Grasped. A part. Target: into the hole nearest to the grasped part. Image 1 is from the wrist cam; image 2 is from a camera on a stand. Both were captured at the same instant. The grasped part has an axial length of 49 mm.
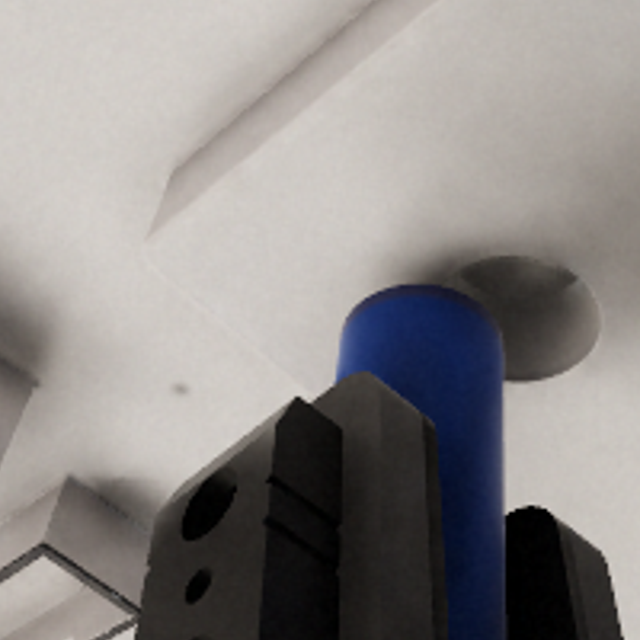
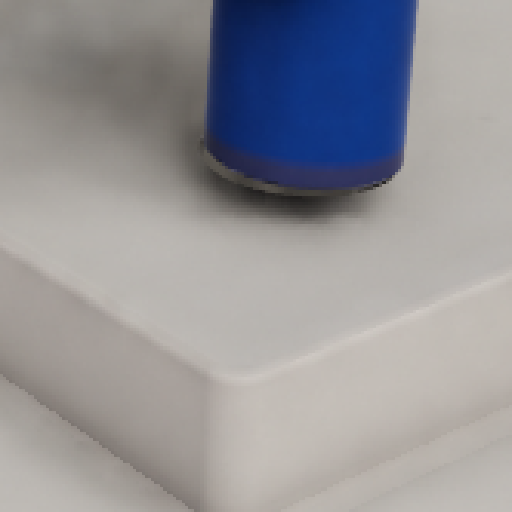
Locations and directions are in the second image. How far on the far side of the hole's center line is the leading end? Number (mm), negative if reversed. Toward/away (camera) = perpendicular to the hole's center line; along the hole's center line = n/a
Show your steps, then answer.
The second image: leading end at [302, 153], hole at [297, 153]
The first image: leading end at [421, 341], hole at [514, 322]
Let g be the gap along the axis, d the offset away from the second image's camera, and s the offset to the right in the second image
s ≈ 0.4 mm
In the second image it looks 0.0 mm out along the axis: 0.91 g + 0.42 d = 0.0
In the first image it looks -9.1 mm across the axis (right is positive): 1.0 d - 0.08 s = -9.1
Solving: g = 4.2 mm, d = -9.1 mm
Final answer: -9.1
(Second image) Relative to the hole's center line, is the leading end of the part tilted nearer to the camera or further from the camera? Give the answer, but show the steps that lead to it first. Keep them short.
If it were straight, the part would be seen about 65° from end-on
It's seen about 68° from end-on
Its rear end leans 68 - 65 = 3° further from the camera, so its leading end points nearer to the camera
Final answer: nearer
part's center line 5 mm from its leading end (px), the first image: [419, 376]
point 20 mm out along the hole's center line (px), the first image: [507, 467]
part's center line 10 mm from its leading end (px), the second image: [310, 41]
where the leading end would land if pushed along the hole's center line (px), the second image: [299, 198]
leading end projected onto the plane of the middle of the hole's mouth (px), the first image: [424, 314]
